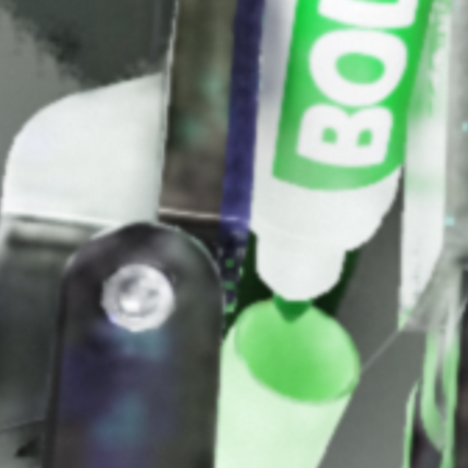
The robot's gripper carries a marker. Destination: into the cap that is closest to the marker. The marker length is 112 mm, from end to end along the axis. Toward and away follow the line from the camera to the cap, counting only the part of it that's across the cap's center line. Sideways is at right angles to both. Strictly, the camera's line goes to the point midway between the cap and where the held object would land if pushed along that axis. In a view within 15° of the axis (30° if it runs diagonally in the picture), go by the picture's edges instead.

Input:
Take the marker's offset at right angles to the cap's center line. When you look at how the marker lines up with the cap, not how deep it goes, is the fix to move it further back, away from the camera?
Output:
No
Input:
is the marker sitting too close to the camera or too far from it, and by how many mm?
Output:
too far from the camera, 1 mm
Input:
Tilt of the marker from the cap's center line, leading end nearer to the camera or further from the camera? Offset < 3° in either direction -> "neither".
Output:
further
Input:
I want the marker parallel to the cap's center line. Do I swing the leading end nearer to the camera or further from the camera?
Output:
nearer
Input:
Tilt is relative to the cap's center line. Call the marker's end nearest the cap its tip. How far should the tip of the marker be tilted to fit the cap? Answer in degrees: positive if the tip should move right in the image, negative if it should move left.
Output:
-11.0°
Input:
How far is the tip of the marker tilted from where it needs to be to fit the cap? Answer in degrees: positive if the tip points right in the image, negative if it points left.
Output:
+11.0°
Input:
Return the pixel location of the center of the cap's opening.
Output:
[296, 351]
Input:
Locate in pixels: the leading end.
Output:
[289, 317]
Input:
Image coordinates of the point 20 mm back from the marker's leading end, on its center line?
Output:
[310, 194]
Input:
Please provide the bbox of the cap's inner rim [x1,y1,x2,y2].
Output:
[238, 303, 354, 400]
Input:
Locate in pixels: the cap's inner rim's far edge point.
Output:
[316, 312]
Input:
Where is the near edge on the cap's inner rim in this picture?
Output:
[276, 391]
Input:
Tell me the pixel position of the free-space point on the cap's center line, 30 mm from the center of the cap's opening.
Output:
[395, 164]
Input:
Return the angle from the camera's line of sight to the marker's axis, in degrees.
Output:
39.4
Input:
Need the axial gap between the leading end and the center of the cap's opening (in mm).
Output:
3
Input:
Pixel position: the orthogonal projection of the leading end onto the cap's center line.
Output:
[306, 333]
